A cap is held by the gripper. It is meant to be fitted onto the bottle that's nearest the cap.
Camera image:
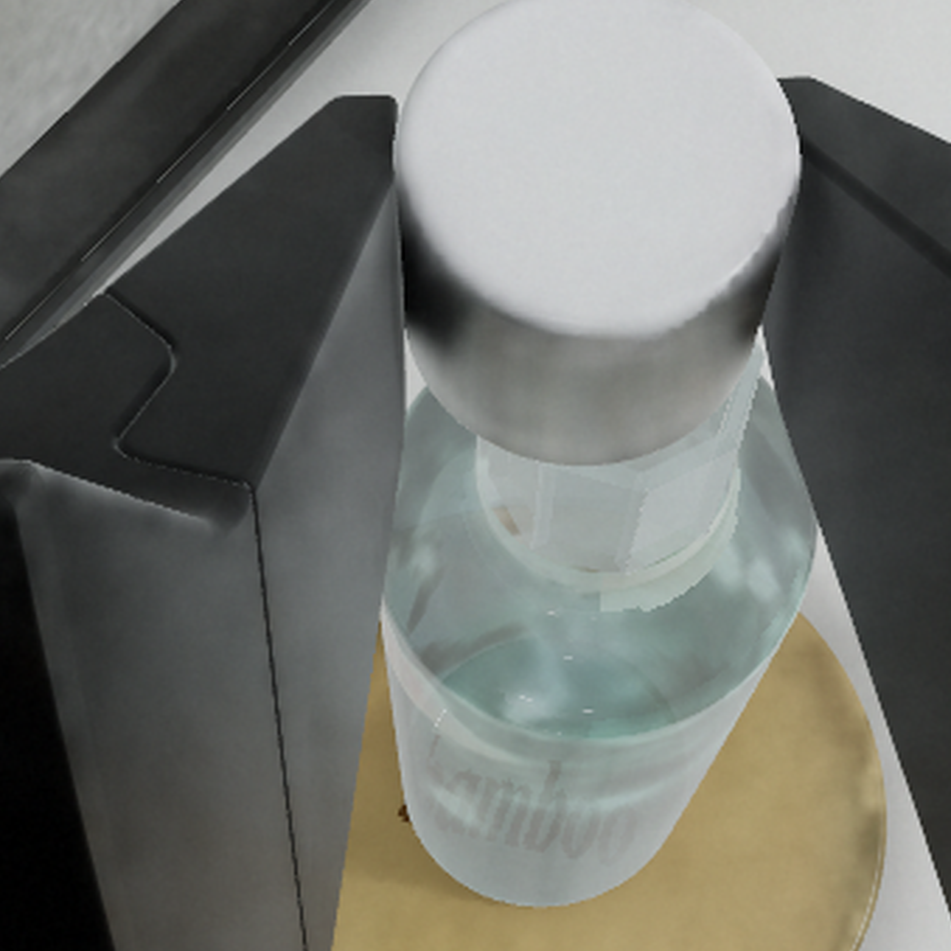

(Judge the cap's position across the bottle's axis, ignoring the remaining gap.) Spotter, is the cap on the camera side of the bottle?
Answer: No
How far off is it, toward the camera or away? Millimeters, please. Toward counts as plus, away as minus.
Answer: -2.4 mm
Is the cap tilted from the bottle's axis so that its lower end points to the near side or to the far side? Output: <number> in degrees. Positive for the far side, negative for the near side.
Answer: 3.1
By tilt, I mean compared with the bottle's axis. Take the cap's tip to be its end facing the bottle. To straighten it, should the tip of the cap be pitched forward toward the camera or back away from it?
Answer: The tip should be pitched forward toward the camera.
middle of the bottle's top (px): (630, 367)
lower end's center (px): (581, 303)
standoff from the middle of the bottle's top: 3.5 mm
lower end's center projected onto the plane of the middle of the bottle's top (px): (578, 327)
